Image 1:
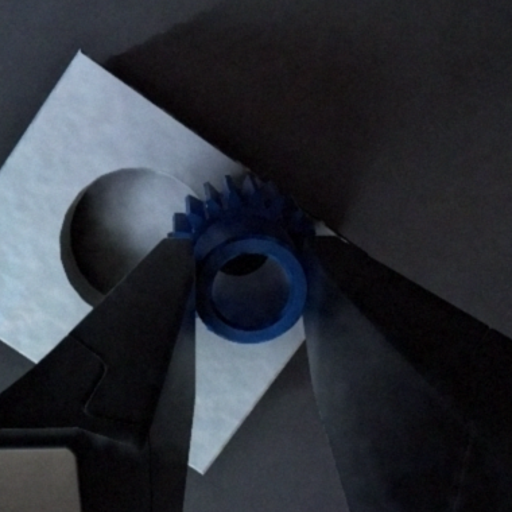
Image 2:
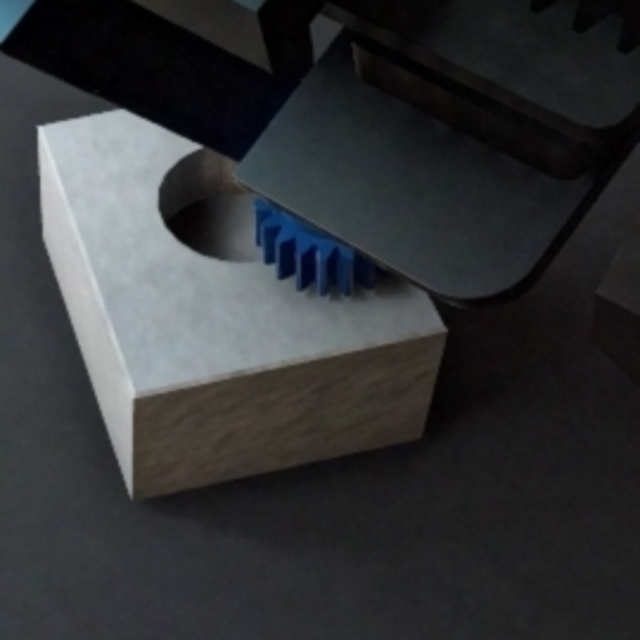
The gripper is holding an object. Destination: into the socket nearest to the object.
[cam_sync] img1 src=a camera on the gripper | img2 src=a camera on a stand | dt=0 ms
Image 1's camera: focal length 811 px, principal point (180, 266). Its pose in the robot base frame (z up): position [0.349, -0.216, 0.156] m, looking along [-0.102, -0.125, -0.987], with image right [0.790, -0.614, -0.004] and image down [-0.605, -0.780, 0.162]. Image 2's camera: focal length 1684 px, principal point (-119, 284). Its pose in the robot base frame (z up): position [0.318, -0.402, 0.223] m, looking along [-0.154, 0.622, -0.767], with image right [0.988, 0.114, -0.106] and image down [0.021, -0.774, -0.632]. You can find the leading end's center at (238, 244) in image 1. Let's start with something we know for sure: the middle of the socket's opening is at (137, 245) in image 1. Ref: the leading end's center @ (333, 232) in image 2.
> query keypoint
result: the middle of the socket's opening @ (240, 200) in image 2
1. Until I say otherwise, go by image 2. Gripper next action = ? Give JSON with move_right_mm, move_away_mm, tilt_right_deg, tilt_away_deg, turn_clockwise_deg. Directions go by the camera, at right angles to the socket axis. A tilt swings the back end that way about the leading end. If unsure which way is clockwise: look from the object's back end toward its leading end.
{"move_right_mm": -14.0, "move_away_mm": 7.6, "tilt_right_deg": 4, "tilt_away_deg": 9, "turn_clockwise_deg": 0}

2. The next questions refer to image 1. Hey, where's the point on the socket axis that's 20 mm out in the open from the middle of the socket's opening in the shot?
(128, 266)

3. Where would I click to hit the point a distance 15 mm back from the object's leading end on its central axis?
(246, 278)

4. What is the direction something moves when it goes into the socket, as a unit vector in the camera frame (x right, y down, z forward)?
[0.00, -0.16, 0.99]

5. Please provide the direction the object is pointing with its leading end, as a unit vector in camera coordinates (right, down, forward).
[-0.01, -0.33, 0.94]

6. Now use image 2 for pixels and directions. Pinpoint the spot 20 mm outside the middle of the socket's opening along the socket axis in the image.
(248, 107)

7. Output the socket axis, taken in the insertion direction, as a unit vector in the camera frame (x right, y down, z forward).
[0.11, 0.63, 0.77]

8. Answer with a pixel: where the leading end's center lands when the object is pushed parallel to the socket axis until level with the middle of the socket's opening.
(330, 247)

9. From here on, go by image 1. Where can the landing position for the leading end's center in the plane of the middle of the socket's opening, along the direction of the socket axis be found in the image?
(236, 241)
